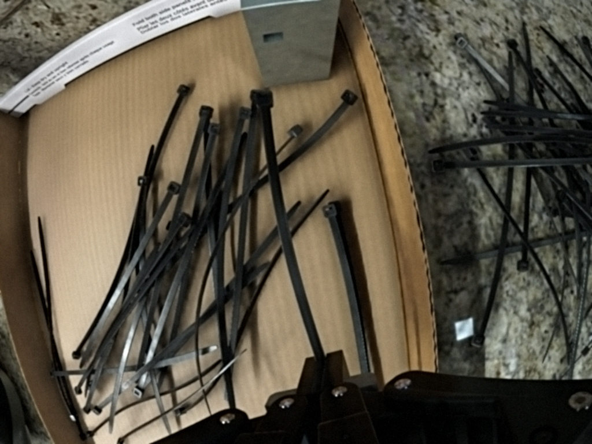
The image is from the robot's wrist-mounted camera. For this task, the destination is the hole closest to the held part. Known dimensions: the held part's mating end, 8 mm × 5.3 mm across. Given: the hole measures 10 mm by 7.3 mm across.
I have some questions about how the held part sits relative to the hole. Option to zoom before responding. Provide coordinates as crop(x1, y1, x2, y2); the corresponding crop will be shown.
crop(140, 0, 320, 180)
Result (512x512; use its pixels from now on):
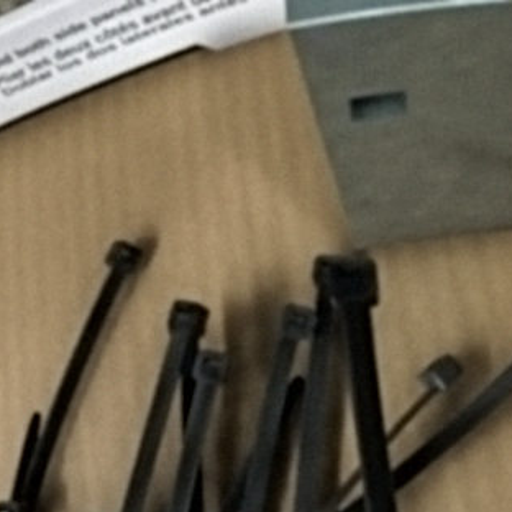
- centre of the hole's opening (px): x=378, y=106
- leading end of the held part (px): x=349, y=262
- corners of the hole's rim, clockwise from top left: x=345, y=98, x=406, y=90, x=409, y=114, x=351, y=122
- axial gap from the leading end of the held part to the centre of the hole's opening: 30 mm
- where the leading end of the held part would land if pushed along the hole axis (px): x=334, y=111
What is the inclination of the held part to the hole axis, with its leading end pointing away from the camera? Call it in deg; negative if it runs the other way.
1
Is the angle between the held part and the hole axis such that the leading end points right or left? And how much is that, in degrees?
8 deg left
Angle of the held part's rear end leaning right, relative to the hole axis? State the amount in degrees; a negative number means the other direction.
8
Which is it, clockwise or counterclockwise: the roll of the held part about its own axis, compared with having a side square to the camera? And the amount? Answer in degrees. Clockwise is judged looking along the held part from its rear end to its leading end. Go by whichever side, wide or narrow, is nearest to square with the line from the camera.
1 deg clockwise
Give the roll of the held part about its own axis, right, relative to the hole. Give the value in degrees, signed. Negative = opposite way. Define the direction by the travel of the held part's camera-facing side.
2
